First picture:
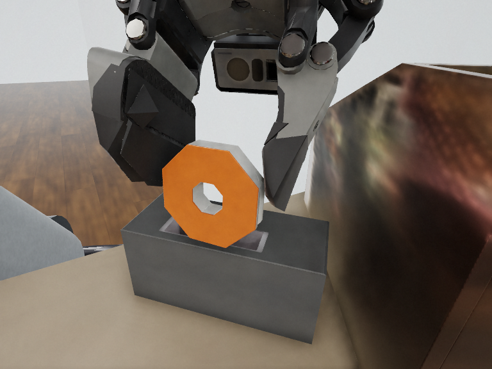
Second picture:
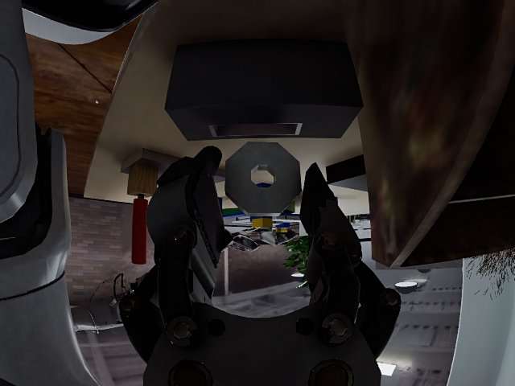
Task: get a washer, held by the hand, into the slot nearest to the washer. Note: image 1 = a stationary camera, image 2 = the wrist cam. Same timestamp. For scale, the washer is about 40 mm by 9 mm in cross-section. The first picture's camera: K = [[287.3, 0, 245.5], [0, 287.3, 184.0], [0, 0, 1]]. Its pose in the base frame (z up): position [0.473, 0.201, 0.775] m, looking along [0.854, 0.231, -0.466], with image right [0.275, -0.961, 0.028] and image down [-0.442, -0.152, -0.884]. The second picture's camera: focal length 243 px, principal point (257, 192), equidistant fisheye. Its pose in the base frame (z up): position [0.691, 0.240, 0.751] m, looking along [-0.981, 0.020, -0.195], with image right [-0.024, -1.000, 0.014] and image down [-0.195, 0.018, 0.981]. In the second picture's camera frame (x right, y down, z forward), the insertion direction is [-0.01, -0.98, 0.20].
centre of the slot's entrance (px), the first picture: (213, 231)
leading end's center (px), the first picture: (212, 237)
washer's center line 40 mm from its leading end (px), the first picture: (212, 145)
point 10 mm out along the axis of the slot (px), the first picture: (213, 213)
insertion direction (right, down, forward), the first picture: [-0.03, 0.88, 0.47]
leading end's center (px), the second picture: (262, 145)
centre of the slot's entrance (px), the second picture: (255, 129)
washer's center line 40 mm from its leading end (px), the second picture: (263, 214)
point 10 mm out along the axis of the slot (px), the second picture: (255, 146)
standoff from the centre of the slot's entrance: 5.1 mm
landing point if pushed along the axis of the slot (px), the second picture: (261, 137)
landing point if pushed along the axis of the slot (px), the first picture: (212, 247)
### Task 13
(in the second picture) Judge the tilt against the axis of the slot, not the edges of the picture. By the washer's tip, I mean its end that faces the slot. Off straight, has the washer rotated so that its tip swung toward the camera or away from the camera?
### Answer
Away from the camera
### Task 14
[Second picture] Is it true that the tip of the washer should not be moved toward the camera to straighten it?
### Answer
No
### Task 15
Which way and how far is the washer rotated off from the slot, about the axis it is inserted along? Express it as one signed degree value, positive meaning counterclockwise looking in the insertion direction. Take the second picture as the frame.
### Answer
-5.3°
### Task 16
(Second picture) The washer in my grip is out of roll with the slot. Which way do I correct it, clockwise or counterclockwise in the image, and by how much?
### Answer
Counterclockwise, by 5.3°.
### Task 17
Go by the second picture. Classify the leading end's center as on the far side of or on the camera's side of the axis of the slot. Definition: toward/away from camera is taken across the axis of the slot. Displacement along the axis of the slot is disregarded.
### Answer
far side
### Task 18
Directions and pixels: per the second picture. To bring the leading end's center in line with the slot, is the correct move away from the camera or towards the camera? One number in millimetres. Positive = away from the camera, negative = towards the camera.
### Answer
-10.2
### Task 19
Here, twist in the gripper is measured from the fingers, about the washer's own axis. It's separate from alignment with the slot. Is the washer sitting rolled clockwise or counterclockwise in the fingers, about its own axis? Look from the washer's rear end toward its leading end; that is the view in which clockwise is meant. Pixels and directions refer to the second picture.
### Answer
clockwise
